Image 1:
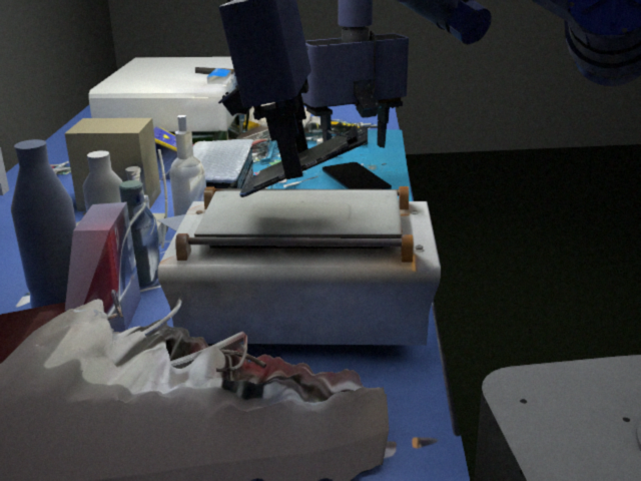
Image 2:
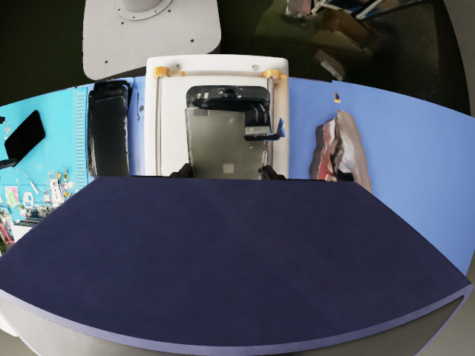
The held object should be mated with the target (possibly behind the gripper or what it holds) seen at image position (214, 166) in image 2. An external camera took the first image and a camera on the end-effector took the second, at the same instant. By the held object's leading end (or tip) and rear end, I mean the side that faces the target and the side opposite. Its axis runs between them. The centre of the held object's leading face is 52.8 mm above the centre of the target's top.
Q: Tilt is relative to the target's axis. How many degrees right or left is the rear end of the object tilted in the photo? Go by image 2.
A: 3.7° left.
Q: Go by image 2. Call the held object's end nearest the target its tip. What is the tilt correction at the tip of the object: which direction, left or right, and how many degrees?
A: Left, 3.7°
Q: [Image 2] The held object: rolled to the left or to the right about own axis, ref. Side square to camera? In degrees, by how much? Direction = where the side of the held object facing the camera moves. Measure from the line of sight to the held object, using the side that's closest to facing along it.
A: 0.5° left
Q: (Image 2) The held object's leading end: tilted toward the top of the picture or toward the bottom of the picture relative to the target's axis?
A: up
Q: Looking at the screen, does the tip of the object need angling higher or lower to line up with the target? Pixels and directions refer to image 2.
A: Lower
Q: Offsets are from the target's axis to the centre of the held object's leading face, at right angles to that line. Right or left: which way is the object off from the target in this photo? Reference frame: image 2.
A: It's off to the right.
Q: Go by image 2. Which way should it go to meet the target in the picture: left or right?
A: Left
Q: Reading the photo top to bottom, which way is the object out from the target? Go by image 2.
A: Toward the top
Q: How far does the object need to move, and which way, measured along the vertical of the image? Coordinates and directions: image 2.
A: 5.4 mm toward the bottom
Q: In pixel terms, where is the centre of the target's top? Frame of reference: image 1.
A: (301, 210)
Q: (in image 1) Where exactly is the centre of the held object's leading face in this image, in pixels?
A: (305, 163)
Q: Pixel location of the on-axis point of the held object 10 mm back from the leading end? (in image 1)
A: (300, 154)
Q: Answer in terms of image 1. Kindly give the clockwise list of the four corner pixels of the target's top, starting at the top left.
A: (214, 190), (397, 189), (403, 234), (193, 234)
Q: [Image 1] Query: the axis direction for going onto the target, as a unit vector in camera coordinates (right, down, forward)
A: [0.02, 0.91, 0.42]
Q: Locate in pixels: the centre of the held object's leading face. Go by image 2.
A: (227, 165)
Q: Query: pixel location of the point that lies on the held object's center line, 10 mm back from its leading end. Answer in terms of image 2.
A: (227, 172)
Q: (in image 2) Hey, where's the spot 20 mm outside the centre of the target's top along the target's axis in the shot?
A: (214, 168)
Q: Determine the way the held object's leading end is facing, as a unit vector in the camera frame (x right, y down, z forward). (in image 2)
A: [-0.03, -0.55, 0.83]
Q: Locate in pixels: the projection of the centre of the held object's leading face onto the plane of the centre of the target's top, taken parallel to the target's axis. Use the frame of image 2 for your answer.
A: (224, 160)
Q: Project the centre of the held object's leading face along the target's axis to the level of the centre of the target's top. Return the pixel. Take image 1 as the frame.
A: (306, 214)
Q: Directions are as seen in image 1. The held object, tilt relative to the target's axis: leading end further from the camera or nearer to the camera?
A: nearer
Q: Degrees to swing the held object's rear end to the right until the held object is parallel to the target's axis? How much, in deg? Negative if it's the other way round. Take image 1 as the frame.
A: 24.0
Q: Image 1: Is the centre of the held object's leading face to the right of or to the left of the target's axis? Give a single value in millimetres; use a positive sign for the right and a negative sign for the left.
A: 4.6
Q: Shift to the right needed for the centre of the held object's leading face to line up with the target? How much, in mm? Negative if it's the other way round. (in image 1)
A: -4.6
